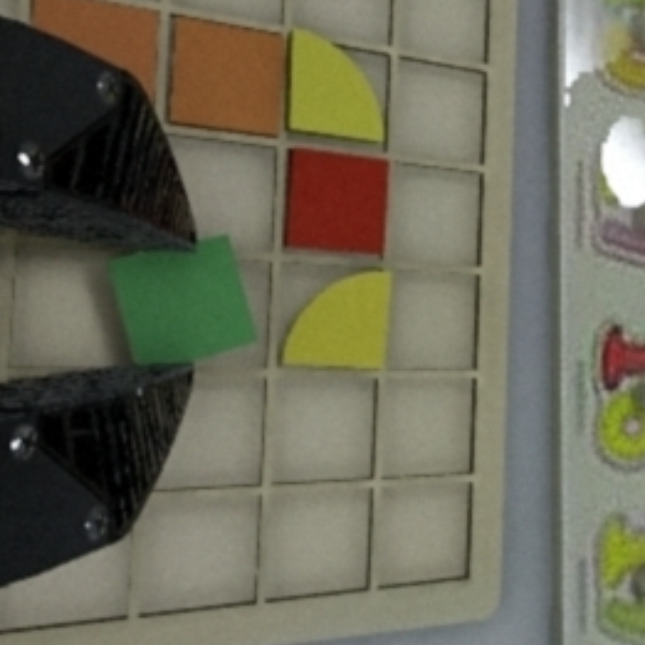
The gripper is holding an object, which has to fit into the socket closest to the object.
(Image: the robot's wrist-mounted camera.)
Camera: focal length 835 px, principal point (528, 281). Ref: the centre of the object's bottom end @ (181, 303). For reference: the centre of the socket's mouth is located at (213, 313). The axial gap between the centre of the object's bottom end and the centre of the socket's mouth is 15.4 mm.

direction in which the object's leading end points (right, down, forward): [-0.55, 0.04, 0.83]
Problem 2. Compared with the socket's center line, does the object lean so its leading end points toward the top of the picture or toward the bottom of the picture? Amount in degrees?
Hard to tell from this view: probably between 20° up and 11° down. I'd look again from closer, or from another side.
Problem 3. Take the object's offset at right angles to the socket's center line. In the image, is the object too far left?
Yes
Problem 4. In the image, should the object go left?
No
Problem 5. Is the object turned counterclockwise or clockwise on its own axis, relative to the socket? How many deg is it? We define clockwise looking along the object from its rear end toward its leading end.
counterclockwise, 18°
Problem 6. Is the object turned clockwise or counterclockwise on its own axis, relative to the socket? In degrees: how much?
counterclockwise, 18°
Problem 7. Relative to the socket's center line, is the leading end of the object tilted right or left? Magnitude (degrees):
Unclear from this view: somewhere between 24° left and 5° right. I'd look again from closer, or from another side.
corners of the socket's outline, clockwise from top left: (156, 253), (273, 260), (267, 369), (149, 368)
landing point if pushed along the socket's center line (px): (176, 303)
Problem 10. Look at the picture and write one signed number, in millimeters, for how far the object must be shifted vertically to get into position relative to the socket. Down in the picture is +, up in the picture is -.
+2.5 mm
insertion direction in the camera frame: [-0.46, 0.02, 0.89]
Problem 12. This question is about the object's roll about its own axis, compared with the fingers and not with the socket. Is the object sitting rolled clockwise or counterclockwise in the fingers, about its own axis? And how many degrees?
counterclockwise, 16°
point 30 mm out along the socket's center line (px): (230, 314)
